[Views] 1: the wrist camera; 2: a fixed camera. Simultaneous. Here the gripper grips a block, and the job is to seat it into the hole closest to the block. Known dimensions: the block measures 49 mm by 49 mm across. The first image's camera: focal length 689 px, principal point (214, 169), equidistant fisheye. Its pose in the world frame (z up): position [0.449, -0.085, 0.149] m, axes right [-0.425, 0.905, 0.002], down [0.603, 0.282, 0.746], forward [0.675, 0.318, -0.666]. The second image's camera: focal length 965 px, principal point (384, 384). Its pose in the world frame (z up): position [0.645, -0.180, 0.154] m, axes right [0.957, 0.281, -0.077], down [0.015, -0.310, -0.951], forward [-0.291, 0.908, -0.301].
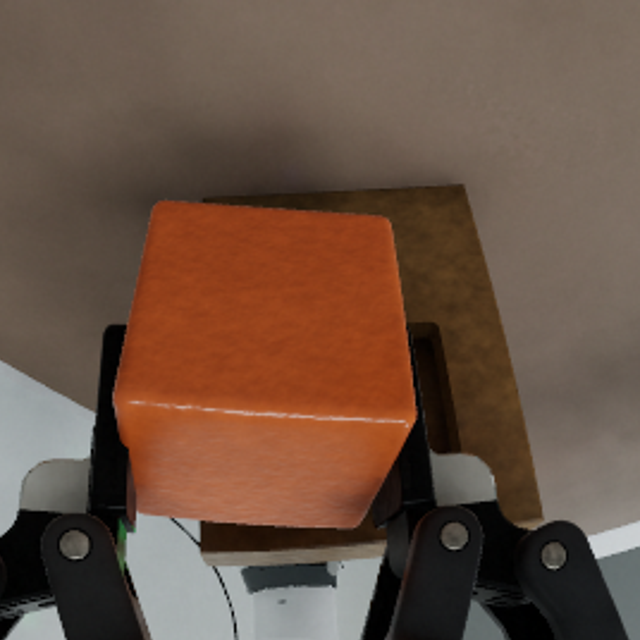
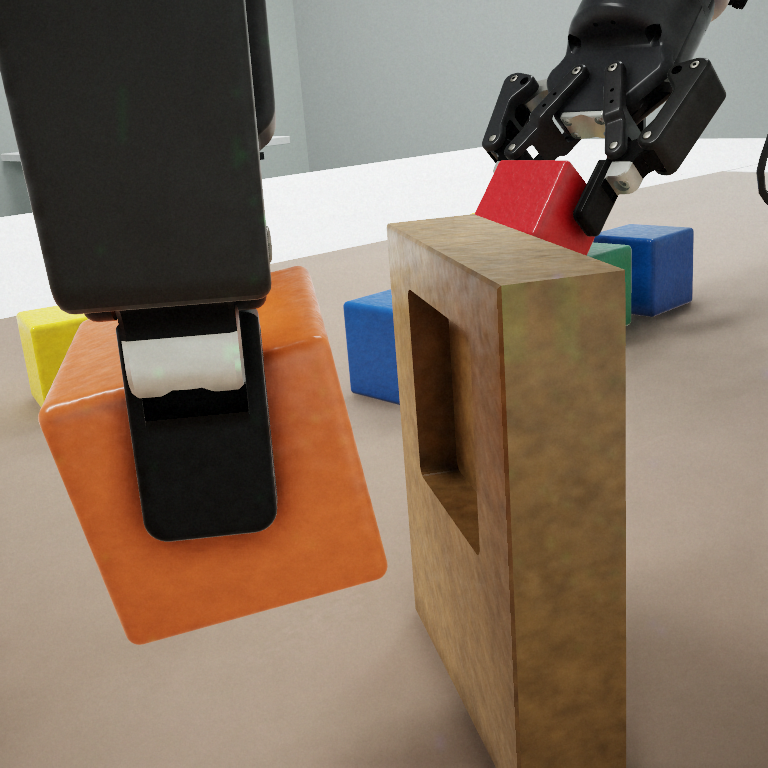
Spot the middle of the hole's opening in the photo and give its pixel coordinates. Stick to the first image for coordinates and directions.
(364, 406)

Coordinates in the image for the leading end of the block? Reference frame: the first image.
(252, 430)

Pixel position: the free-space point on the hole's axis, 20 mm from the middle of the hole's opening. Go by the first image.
(373, 377)

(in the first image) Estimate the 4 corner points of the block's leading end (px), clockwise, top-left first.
(161, 339), (351, 352), (359, 530), (132, 515)

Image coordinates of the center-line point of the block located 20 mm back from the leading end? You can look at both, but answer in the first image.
(258, 384)

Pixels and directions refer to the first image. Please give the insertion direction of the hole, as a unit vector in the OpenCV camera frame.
[0.07, 0.66, 0.74]

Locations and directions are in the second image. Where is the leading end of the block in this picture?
(346, 409)

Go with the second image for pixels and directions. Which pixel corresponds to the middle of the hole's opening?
(441, 413)

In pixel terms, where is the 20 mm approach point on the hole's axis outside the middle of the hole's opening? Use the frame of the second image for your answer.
(358, 426)

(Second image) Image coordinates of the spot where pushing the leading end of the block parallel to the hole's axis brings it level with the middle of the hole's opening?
(479, 390)

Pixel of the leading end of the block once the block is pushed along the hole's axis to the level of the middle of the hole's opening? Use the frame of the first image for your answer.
(254, 464)

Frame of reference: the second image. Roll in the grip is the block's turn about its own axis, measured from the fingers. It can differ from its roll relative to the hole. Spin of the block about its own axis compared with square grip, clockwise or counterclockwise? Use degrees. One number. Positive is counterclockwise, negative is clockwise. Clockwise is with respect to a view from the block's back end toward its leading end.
-5

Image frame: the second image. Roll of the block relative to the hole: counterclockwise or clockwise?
clockwise

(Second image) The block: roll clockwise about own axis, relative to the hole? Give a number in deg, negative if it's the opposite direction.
5

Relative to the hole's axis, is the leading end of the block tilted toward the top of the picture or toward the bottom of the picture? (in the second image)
up

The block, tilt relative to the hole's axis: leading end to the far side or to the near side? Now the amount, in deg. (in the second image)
8° to the near side

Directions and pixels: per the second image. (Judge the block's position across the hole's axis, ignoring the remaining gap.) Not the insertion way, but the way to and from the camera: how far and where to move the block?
34.1 mm farther from the camera

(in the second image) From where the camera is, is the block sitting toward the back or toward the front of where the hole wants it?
front

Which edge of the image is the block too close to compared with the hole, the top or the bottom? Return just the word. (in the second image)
top

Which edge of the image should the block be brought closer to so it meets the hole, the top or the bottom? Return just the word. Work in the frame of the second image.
bottom

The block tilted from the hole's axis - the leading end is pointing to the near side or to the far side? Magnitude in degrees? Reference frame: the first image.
10° to the near side

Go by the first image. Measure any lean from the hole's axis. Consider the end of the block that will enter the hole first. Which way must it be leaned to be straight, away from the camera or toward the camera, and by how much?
Away from the camera, 10°
